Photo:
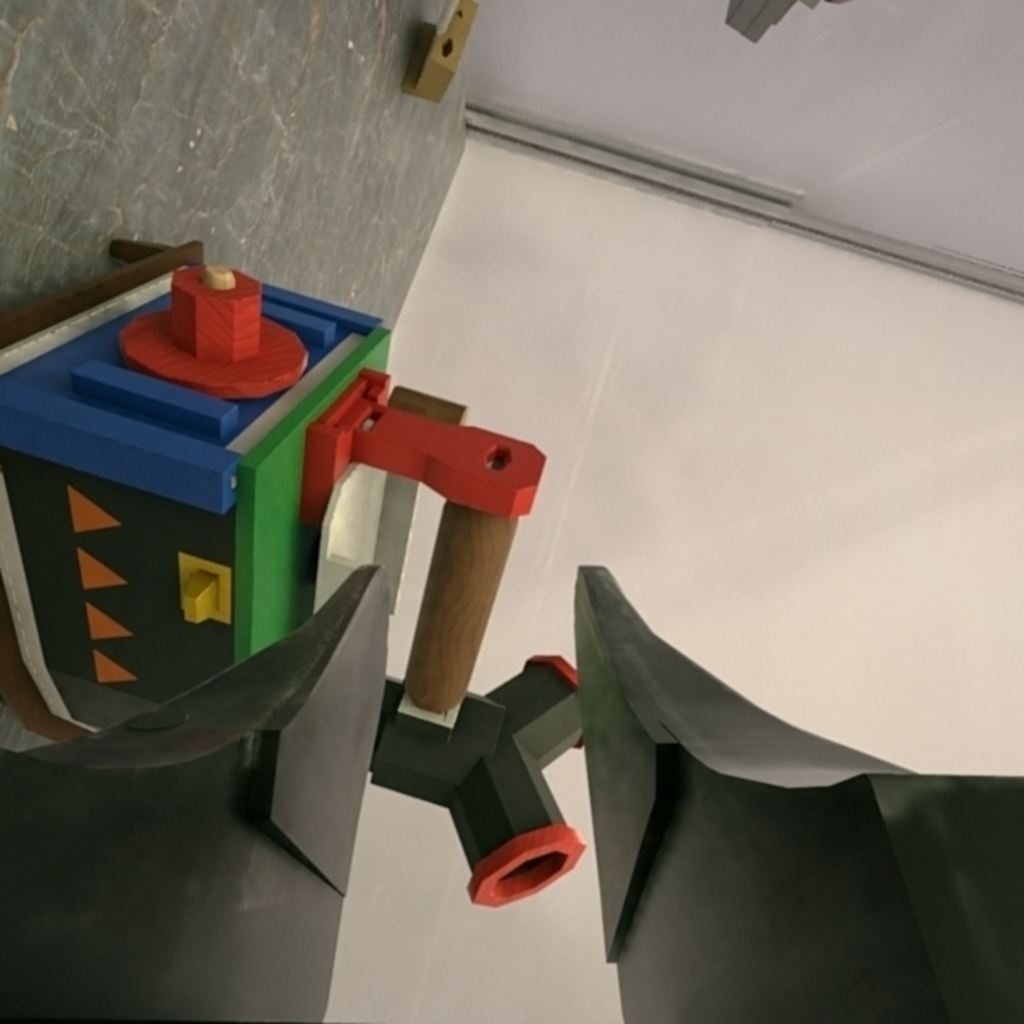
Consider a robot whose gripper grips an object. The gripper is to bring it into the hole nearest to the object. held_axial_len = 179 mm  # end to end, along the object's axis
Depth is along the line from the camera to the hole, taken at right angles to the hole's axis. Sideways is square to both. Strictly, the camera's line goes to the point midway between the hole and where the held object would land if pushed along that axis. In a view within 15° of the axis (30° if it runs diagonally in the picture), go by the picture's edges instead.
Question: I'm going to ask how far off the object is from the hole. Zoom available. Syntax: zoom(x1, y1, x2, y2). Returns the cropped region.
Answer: zoom(380, 0, 480, 100)
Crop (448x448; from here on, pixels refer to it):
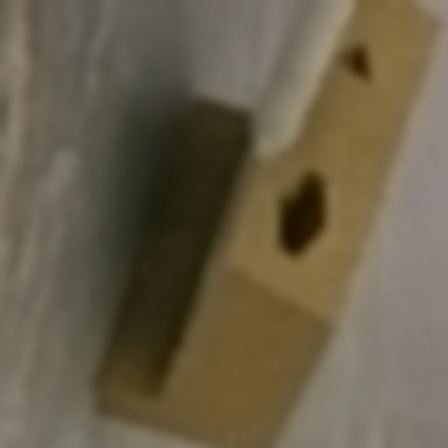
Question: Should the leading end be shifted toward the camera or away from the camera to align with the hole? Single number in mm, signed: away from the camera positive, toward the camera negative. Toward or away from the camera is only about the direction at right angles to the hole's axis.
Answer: -3.5
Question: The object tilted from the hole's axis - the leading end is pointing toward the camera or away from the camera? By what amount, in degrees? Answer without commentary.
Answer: Toward, 12 degrees
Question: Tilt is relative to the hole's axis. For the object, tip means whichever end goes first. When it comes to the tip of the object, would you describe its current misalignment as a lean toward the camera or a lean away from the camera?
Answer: Toward
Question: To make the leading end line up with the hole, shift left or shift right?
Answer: Right
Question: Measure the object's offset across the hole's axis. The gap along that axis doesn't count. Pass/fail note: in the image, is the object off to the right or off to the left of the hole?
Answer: Off to the left
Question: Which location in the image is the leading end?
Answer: (264, 147)
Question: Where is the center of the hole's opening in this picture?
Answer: (302, 213)
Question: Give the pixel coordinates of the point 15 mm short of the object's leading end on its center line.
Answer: (297, 72)
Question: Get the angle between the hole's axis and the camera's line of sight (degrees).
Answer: 37 degrees
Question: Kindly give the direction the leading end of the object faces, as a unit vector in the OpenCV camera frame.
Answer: [-0.44, 0.21, 0.87]
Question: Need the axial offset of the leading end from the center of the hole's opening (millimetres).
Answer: 3.0 mm
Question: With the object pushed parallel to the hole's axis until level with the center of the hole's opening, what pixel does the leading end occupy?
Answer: (258, 159)
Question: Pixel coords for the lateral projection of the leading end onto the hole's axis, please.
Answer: (307, 202)
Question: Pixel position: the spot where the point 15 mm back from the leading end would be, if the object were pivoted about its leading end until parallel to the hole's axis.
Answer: (291, 87)
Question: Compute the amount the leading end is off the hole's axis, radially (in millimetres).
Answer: 10.2 mm
